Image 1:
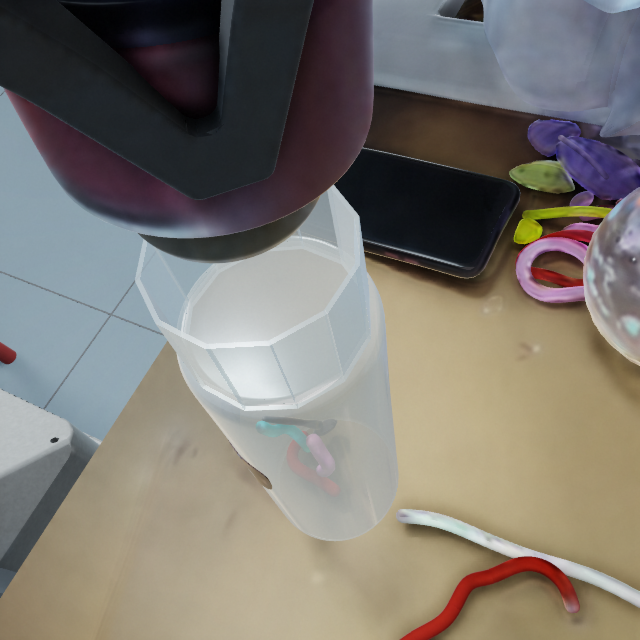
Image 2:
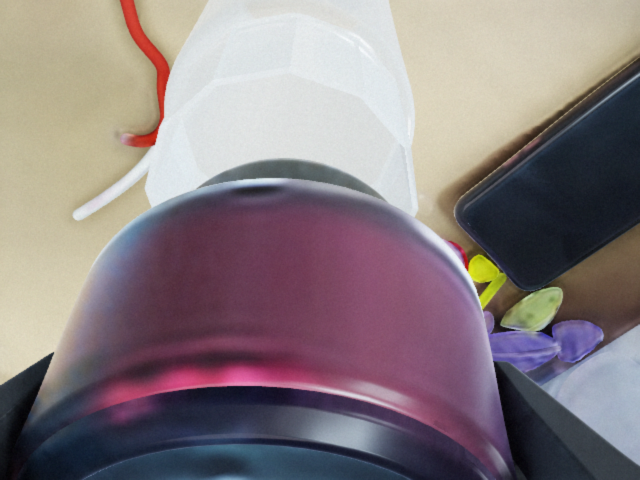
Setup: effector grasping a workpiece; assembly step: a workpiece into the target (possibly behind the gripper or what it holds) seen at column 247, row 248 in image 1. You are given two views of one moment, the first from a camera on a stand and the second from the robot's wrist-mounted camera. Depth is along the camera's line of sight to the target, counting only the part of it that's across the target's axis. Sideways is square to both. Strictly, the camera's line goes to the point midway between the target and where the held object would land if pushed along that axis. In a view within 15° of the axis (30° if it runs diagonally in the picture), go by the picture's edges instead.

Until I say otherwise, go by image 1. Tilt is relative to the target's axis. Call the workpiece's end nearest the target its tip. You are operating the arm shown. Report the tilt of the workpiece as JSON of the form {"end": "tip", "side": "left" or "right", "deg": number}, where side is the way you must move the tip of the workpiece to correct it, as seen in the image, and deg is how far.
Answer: {"end": "tip", "side": "right", "deg": 4.7}
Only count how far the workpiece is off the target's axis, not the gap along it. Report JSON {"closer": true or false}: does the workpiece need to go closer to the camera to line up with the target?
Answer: {"closer": true}
